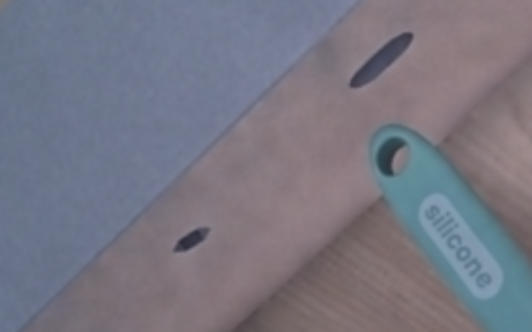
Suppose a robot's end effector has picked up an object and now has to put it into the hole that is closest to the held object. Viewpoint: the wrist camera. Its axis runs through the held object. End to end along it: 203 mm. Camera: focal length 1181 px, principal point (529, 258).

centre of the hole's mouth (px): (381, 60)
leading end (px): (379, 132)
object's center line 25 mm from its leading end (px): (448, 221)
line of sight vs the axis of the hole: 68°
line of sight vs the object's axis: 55°
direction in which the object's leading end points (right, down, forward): [-0.57, -0.70, 0.43]
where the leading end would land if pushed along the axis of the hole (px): (351, 95)
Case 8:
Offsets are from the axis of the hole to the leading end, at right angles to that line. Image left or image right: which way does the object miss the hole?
Image left
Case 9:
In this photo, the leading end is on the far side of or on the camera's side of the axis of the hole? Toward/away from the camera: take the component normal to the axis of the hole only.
far side
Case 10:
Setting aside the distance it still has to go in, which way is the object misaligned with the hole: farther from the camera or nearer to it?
Farther
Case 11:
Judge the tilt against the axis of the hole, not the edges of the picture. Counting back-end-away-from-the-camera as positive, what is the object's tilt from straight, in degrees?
-15 degrees
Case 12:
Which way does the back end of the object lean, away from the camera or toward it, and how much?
Toward the camera, 15 degrees.
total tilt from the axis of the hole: 16°
